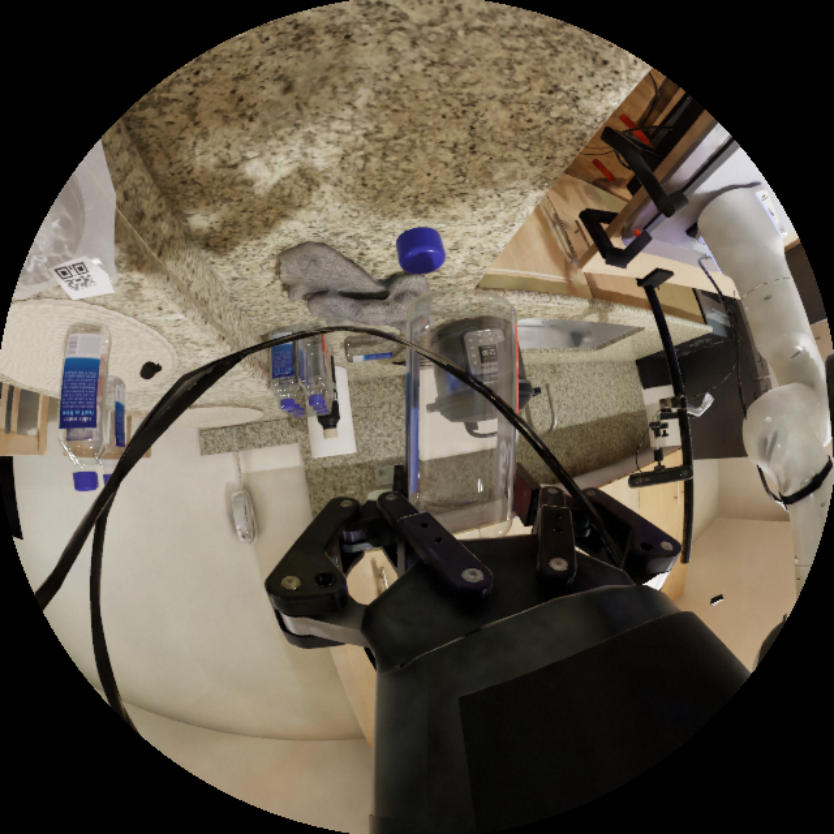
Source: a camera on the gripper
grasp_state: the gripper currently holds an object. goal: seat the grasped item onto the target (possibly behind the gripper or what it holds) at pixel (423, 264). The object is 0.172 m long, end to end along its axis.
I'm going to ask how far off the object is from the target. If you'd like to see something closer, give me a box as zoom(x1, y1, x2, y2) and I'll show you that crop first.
zoom(270, 180, 570, 480)
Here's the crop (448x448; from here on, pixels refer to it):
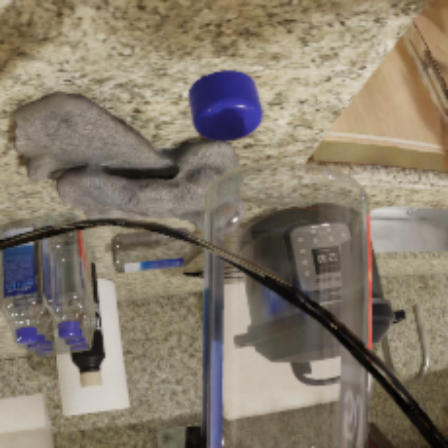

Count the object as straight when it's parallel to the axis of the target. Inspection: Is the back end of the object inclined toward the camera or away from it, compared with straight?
The back end is inclined 5° away from the camera.

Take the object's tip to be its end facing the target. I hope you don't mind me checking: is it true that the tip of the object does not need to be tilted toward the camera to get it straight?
Yes

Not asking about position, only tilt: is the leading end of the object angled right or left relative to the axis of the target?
right

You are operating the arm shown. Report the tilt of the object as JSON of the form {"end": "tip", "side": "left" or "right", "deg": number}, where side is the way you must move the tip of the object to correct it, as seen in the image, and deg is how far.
{"end": "tip", "side": "left", "deg": 11}
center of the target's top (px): (229, 126)
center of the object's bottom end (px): (284, 185)
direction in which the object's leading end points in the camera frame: [0.01, -1.00, -0.02]
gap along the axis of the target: 34.0 mm
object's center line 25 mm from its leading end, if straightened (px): (297, 242)
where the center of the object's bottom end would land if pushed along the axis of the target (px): (268, 118)
